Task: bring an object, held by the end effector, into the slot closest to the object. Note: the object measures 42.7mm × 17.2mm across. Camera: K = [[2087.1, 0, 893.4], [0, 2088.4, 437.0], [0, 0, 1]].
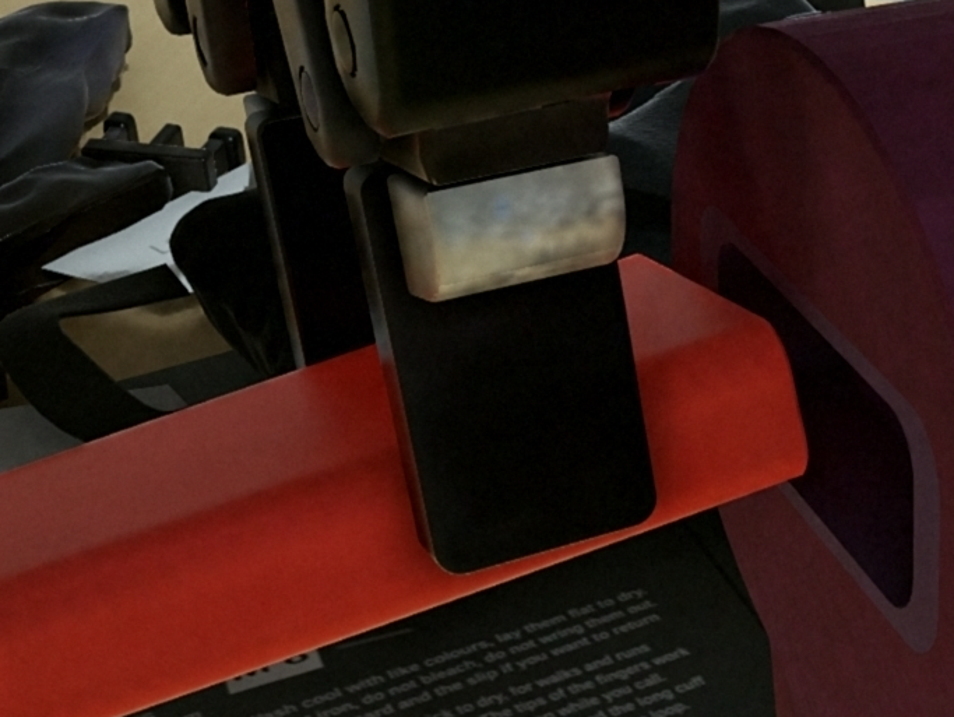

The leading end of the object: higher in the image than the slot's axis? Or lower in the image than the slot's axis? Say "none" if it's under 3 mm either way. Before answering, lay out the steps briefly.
Leading end at [718, 357], slot at [808, 415]
Gap along the axis ≈ 3.2 mm
Pushed straight in, it lands at [745, 351]
Its miss has a component of 77.0 px up in the image
Scale that way ≈ 9.55 px/mm
Offset = 77.0 / 9.55 = 8.1 mm
Final answer: higher
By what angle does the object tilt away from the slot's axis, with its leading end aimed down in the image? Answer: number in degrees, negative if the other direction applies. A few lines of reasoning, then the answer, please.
Leading end at [718, 357]
50 mm back along its center line: [259, 512]
If it were straight, that would be at [245, 464]
The difference has a component of 50.2 px down in the image
At about 10.18 px/mm, that's 50.2 / 10.18 = 4.9 mm
Its back end leans asin(4.9 / 50) = 6° that way, so its leading end points up in the image
Final answer: -6
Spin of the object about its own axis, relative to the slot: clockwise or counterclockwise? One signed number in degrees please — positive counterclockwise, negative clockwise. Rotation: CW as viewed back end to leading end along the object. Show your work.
Across its leading end, its midline runs from [701, 281] to [734, 430]
Matched to the slot, that would run from [708, 287] to [727, 424]
So it's rolled about 13° counterclockwise
Final answer: 13
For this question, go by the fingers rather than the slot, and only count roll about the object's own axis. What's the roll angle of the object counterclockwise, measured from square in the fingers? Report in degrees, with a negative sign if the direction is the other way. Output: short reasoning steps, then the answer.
Across its leading end, its midline runs from [701, 281] to [734, 430]
Square in the fingers, that would run from [700, 281] to [735, 430]
So it's rolled about 1° clockwise
Final answer: -1
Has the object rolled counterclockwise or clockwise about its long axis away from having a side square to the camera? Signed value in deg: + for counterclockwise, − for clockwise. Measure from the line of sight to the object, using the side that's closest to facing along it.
-19
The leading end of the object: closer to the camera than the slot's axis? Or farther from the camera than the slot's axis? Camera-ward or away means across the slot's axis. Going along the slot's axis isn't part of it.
farther
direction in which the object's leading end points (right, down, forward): [0.87, -0.32, 0.37]
